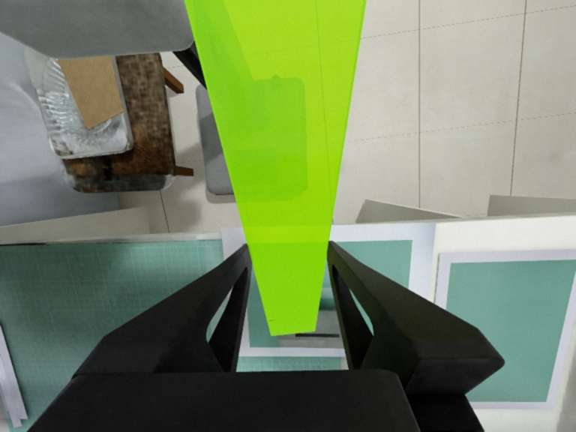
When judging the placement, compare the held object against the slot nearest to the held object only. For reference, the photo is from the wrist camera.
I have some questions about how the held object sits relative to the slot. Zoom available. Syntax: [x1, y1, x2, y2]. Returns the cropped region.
[220, 220, 360, 360]
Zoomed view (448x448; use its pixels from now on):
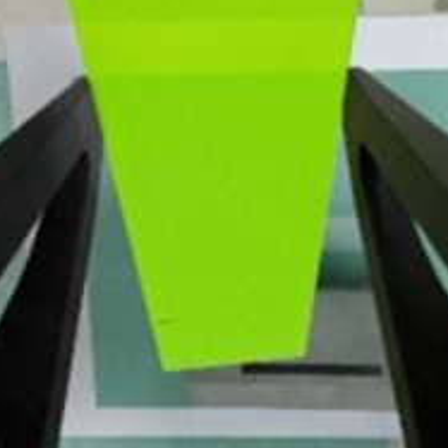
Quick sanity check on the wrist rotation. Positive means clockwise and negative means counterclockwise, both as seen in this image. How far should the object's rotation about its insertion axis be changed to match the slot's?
6°
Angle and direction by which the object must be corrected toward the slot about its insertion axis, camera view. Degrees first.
6° clockwise
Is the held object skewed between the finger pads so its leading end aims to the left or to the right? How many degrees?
0°
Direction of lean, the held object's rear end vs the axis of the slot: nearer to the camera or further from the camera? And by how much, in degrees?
1° further
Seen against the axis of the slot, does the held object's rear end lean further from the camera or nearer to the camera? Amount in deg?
1° further
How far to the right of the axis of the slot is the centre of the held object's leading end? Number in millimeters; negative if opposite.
-27
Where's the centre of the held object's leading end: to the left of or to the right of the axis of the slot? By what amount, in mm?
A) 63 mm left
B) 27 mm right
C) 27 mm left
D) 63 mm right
C
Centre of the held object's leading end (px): (234, 359)
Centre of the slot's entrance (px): (311, 369)
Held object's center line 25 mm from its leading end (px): (232, 331)
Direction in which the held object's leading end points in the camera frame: [0.03, 0.77, 0.63]
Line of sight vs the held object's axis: 18°
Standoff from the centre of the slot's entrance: 9 mm
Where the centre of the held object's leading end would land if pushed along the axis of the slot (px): (234, 368)
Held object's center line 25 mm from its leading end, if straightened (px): (232, 332)
